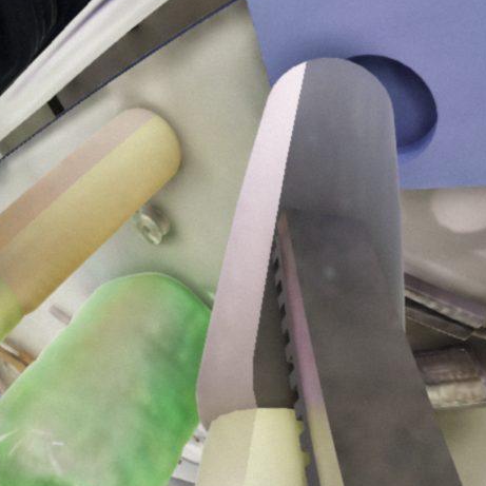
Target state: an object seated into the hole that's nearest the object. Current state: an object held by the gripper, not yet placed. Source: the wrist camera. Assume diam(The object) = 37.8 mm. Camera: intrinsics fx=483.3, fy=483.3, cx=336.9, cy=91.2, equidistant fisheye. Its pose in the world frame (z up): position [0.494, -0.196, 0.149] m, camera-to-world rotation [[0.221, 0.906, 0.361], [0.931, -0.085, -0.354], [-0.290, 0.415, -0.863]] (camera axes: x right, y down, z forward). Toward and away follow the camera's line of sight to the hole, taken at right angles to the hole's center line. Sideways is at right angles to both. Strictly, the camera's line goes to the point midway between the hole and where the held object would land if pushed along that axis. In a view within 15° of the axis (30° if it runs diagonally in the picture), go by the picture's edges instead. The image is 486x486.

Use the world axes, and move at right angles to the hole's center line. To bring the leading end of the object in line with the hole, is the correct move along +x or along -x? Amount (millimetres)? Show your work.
Move right ≈ 12.2 mm, along [0.63, 0.78, 0.00]
Move to the far side ≈ -2.2 mm, along [0.78, -0.63, 0.00]
x: 12.2 × 0.63 + -2.2 × 0.78 = 6.0 mm
Answer: 6.0 mm +x

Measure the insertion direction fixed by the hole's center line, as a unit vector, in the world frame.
[0.00, 0.00, -1.00]

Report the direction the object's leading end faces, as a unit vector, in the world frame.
[-0.06, -0.25, -0.97]

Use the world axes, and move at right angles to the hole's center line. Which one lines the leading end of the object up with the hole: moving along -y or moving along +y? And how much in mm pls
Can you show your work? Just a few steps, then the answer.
Move right ≈ 12.2 mm, along [0.63, 0.78, 0.00]
Move to the far side ≈ -2.2 mm, along [0.78, -0.63, 0.00]
y: 12.2 × 0.78 + -2.2 × -0.63 = 10.9 mm
Answer: 10.9 mm +y

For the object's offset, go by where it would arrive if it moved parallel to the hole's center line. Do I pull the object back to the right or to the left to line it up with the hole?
right

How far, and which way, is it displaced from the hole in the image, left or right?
12.2 mm left

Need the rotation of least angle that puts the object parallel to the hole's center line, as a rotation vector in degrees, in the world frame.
[14, -3, 0]

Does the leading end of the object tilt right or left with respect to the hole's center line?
Left

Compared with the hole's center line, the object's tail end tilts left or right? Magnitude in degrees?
13° right

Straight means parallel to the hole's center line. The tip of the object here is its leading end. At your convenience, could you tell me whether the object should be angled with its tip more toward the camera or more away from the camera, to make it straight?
Toward

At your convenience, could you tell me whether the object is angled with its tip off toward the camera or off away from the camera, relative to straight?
Away

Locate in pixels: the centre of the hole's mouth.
(374, 114)

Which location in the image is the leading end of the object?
(329, 111)

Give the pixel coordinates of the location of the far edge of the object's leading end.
(306, 156)

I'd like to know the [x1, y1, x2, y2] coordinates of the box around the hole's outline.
[314, 54, 437, 167]

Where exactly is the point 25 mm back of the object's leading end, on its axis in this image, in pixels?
(325, 157)

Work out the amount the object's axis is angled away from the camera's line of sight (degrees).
28

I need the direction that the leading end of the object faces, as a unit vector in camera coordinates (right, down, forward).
[0.04, -0.43, 0.90]

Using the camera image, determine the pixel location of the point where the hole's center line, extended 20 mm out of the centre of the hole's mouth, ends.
(357, 146)

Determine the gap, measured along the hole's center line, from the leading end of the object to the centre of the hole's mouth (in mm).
8.2

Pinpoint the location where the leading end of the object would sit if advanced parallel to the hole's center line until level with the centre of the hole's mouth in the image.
(337, 100)

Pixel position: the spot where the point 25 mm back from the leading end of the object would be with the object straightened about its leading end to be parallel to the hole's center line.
(300, 155)
